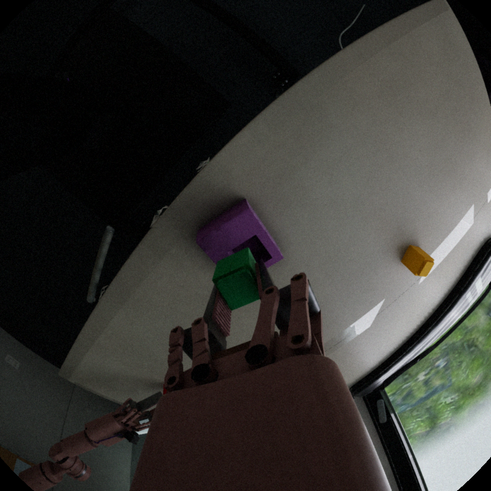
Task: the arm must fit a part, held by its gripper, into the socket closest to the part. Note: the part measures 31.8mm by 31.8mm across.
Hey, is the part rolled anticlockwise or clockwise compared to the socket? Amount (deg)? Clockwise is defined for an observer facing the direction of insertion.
clockwise, 8°
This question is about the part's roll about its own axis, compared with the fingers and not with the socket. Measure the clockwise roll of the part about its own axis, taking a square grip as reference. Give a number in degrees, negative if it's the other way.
1
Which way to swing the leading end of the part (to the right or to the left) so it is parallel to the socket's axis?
left
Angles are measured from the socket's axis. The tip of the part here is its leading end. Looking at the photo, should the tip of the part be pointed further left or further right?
It should be pointed further left.
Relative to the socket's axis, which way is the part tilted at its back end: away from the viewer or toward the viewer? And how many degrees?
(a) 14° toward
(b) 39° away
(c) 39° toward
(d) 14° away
a
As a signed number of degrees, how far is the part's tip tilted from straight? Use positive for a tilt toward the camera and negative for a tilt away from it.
-14°
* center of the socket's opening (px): (250, 255)
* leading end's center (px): (240, 268)
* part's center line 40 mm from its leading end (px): (239, 289)
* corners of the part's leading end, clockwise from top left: (217, 261), (248, 246), (263, 275), (233, 288)
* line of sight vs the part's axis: 24°
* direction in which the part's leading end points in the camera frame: [0.00, -0.30, 0.95]
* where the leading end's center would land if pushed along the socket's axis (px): (238, 256)
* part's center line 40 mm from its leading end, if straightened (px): (245, 298)
